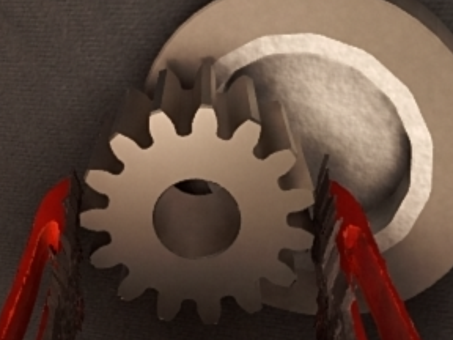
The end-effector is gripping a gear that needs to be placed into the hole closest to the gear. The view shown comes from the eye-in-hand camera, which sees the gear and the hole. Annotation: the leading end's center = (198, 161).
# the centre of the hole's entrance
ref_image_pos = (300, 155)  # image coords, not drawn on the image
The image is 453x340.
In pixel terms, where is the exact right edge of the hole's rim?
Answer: (412, 170)

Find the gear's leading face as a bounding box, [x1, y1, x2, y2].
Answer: [97, 64, 299, 253]

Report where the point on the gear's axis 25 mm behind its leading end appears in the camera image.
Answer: (196, 218)

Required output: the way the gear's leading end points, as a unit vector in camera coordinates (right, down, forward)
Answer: [0.07, -0.22, 0.97]

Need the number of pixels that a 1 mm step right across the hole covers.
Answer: 4.9

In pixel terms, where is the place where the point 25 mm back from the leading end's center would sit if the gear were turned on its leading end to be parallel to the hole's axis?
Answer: (157, 213)

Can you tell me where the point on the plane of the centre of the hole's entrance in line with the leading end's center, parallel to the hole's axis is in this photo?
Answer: (207, 149)

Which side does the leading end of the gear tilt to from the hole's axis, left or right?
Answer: Left

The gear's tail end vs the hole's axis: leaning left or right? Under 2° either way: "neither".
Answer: Right
